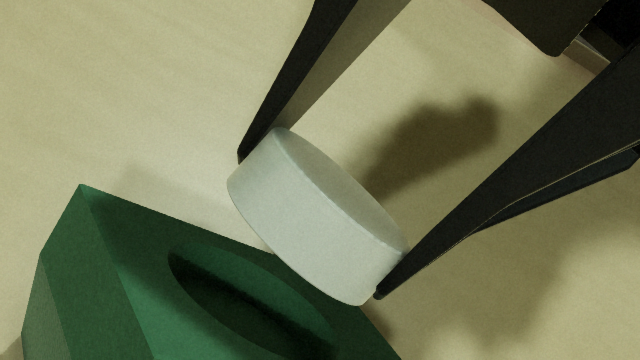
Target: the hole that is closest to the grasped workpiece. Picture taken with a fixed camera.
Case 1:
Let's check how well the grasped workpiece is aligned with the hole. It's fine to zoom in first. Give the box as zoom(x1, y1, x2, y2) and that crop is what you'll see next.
zoom(90, 0, 450, 360)
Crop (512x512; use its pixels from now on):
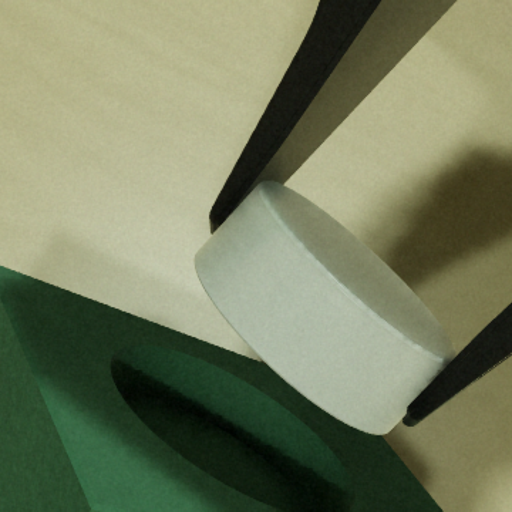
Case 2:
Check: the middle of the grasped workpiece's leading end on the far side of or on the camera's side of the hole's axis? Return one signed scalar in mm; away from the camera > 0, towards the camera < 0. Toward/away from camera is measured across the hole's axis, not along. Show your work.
Leading end at (294, 340), hole at (235, 426)
Gap along the axis ≈ 15.2 mm
Pushed straight in, it lands at (247, 412)
Its miss has a component of 18.2 px away from the camera
Scale that way ≈ 2.01 px/mm
Offset = 18.2 / 2.01 = 9.1 mm
Answer: +9.1
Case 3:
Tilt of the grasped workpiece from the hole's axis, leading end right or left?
left
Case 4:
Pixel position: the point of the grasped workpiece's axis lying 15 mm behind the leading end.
(353, 276)
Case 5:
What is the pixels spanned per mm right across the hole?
6.1
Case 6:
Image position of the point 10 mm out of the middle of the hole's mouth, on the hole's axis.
(267, 377)
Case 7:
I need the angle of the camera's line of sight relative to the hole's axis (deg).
70°
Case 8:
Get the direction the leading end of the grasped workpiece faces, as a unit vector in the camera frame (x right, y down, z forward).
[-0.66, 0.73, 0.18]
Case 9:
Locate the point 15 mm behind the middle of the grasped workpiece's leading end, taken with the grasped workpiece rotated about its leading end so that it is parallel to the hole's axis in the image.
(340, 266)
